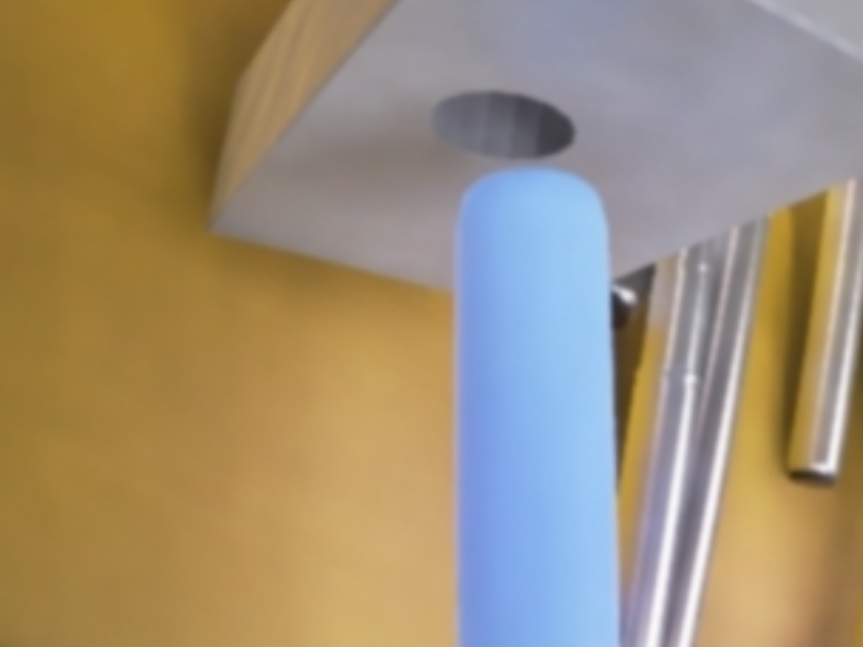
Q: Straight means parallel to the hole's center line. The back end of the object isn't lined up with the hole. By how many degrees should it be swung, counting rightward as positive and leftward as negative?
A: -7°
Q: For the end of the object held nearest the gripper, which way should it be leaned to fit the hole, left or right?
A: left
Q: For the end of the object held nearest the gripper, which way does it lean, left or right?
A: right
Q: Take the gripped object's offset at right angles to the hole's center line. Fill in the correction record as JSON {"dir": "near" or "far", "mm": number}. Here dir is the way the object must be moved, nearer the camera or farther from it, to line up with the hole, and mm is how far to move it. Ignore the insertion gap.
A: {"dir": "far", "mm": 4.6}
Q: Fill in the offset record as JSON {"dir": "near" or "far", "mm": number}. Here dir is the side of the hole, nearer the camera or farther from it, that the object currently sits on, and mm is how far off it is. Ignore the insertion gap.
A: {"dir": "near", "mm": 4.6}
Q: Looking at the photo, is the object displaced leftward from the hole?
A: No
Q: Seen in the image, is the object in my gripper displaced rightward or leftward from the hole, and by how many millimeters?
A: Rightward, 3.2 mm
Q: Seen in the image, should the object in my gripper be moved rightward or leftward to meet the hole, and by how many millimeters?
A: Leftward, 3.2 mm
